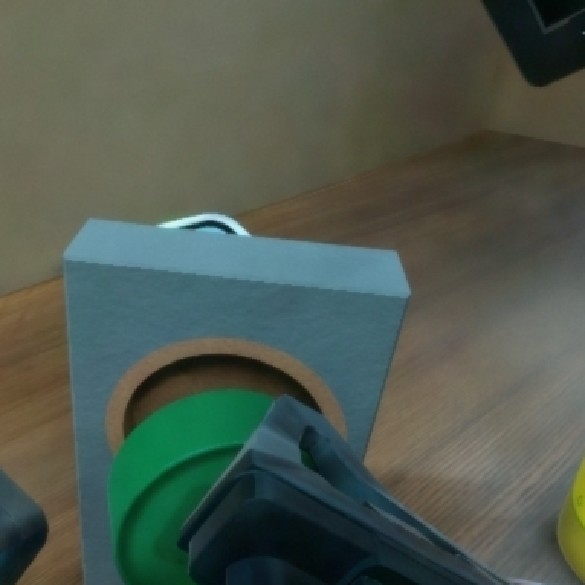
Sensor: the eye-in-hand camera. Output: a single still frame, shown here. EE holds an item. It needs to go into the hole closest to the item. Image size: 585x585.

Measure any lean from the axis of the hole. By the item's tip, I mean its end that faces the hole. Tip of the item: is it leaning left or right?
Left.
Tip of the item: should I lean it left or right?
Right.
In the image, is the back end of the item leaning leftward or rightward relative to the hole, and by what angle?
Rightward, 16°
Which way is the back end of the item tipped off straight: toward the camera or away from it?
The back end is tipped toward the camera.
